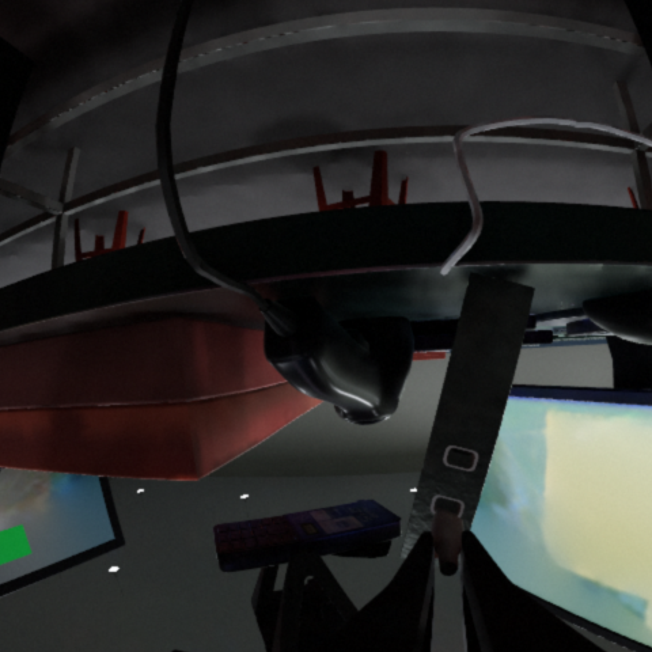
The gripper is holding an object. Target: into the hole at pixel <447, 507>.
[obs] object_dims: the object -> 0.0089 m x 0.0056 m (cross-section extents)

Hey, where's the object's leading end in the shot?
(446, 513)
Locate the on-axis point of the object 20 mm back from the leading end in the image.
(447, 544)
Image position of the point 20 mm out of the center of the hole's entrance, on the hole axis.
(442, 530)
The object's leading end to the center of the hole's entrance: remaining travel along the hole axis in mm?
22.5 mm
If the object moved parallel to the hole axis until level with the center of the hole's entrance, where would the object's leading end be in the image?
(451, 488)
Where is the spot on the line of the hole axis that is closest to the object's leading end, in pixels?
(441, 534)
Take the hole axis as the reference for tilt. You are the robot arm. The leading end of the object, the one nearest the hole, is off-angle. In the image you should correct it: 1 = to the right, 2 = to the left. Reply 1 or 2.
1
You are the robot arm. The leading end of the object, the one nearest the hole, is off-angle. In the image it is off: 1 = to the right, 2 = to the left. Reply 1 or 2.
2
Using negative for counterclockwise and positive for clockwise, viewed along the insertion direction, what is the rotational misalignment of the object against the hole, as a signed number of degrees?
+9°
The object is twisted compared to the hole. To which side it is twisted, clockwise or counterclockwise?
Clockwise
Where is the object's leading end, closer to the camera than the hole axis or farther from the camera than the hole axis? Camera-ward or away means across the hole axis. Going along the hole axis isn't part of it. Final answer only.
closer
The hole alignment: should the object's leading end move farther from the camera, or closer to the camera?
farther
